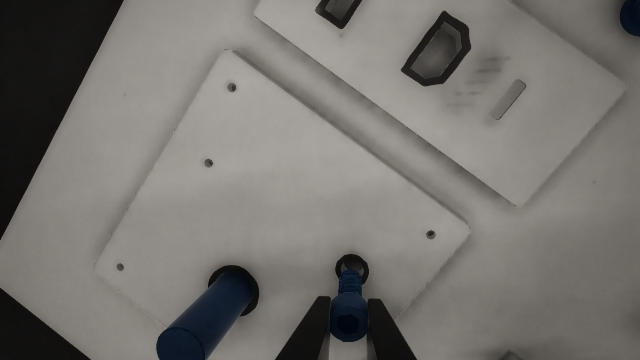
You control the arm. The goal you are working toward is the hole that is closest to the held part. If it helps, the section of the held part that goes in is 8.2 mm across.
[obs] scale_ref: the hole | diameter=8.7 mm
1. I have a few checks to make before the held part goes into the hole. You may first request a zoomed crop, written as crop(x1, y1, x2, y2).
crop(320, 240, 420, 340)
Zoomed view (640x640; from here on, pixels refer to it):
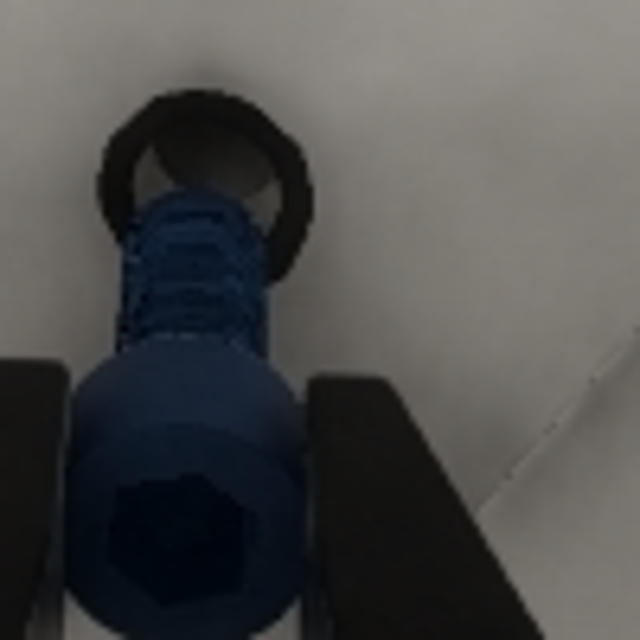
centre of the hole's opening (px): [205, 195]

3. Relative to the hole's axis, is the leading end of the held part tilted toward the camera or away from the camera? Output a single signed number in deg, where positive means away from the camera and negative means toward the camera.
-4

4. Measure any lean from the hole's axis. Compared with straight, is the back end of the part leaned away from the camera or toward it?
Away from the camera
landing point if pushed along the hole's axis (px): [198, 228]
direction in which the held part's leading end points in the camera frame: [0.10, -0.25, 0.96]
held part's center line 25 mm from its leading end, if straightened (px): [144, 453]
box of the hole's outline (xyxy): [131, 124, 279, 266]
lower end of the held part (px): [194, 246]
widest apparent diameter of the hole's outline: 151 px
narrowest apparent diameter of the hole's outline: 138 px
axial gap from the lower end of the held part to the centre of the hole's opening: 2.6 mm

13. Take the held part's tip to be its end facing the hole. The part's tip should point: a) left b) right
b
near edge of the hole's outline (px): [222, 126]
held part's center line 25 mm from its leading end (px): [181, 498]

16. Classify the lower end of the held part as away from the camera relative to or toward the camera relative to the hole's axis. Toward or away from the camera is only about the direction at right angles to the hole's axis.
away
